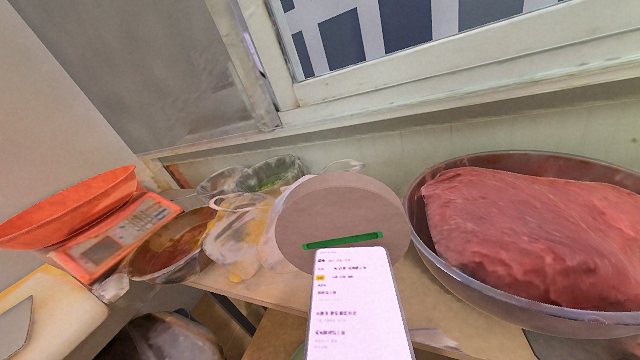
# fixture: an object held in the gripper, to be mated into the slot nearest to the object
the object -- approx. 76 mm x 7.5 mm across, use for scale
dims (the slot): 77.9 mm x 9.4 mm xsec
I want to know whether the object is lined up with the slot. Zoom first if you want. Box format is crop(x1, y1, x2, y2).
crop(240, 170, 430, 360)
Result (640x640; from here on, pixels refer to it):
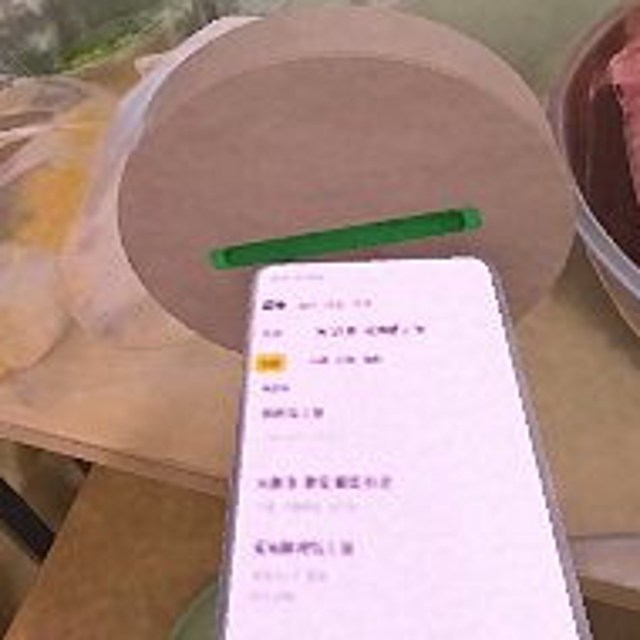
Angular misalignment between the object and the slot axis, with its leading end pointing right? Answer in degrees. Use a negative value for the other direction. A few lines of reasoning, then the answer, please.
Leading end at [371, 263]
50 mm back along its center line: [381, 412]
If it were straight, that would be at [381, 415]
The difference has a component of 0.7 px right
At about 3.86 px/mm, that's 0.7 / 3.86 = 0.2 mm
Its tail end leans asin(0.2 / 50) = 0° that way
=> 0
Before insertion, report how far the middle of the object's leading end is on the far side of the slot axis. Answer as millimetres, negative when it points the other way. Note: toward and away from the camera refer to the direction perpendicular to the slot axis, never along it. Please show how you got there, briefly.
Leading end at [371, 263], slot at [340, 239]
Gap along the axis ≈ 2.5 mm
Pushed straight in, it lands at [370, 256]
Its miss has a component of 17.7 px away from the camera
Scale that way ≈ 2.16 px/mm
Offset = 17.7 / 2.16 = 8.2 mm
=> 8.2
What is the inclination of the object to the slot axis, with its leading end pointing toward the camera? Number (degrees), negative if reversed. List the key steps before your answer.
If it were straight, the object would be seen about 50° from end-on
It's seen about 48° from end-on
Its tail end leans 50 - 48 = 2° toward the camera, so its leading end points away from the camera
=> -2
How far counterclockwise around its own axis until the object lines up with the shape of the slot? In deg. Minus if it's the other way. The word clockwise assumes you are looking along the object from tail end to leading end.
10
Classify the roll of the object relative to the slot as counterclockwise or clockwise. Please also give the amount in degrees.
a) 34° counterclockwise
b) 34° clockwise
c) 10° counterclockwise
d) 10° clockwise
d
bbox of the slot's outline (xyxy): [220, 208, 466, 267]
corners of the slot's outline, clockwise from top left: [220, 248], [461, 208], [466, 229], [229, 267]
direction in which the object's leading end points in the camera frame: [0.06, -0.52, 0.85]
